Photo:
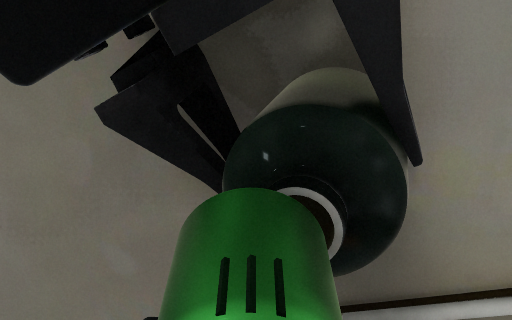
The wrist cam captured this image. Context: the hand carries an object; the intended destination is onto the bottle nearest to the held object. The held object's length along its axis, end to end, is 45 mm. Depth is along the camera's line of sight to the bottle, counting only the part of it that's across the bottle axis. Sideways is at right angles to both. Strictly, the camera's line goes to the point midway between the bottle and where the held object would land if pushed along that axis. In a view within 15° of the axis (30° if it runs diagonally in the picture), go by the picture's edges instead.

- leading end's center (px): (251, 253)
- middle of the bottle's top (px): (297, 230)
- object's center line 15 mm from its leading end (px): (250, 292)
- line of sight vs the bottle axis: 28°
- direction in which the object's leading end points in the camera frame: [0.00, -0.40, 0.91]
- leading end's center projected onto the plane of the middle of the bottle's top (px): (270, 218)
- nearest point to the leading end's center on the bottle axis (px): (282, 268)
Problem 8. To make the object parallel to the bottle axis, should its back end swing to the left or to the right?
left
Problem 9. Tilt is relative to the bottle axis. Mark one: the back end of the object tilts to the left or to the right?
right
